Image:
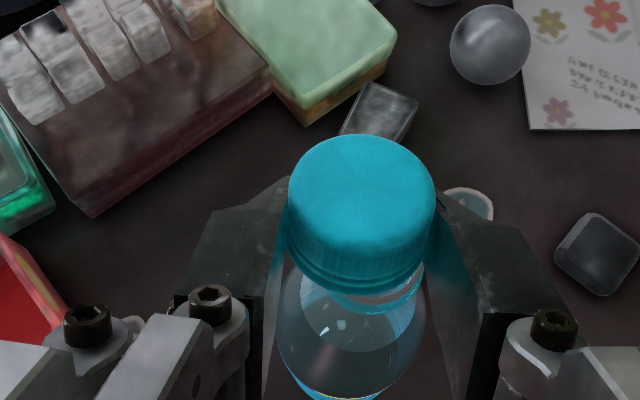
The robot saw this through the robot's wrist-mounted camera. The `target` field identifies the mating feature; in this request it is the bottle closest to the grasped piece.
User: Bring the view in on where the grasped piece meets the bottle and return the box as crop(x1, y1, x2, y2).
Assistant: crop(170, 80, 460, 370)
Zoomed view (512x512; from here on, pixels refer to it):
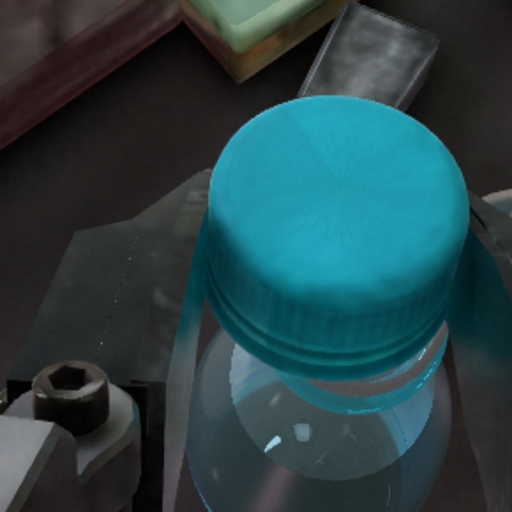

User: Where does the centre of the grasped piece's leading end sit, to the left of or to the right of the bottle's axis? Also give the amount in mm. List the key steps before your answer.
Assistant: Leading end at (327, 267), bottle at (363, 290)
Gap along the axis ≈ 13.6 mm
Pushed straight on, it lands at (320, 296)
Its miss has a component of 39.4 px to the left
Scale that way ≈ 7.16 px/mm
Offset = 39.4 / 7.16 = 5.5 mm
Answer: left, 5.5 mm

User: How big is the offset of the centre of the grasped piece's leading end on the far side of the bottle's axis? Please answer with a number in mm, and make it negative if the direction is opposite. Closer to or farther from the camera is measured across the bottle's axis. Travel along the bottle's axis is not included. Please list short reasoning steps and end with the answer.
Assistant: Leading end at (327, 267), bottle at (363, 290)
Gap along the axis ≈ 13.6 mm
Pushed straight on, it lands at (320, 296)
Its miss has a component of 18.4 px nearer to the camera
Scale that way ≈ 6.83 px/mm
Offset = 18.4 / 6.83 = 2.7 mm
Answer: -2.7

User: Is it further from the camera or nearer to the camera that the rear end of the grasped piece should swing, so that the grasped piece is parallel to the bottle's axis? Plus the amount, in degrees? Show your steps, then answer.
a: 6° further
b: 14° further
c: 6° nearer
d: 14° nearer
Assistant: If it were straight, the grasped piece would be seen about 18° from end-on
It's seen about 32° from end-on
Its rear end leans 32 - 18 = 14° further from the camera, so its leading end points nearer to the camera
Answer: d

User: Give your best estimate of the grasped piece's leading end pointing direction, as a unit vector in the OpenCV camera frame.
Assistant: [-0.04, 0.57, 0.82]

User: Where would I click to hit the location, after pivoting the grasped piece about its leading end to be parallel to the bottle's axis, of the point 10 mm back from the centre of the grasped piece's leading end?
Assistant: (333, 241)

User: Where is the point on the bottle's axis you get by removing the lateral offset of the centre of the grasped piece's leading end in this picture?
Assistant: (374, 260)
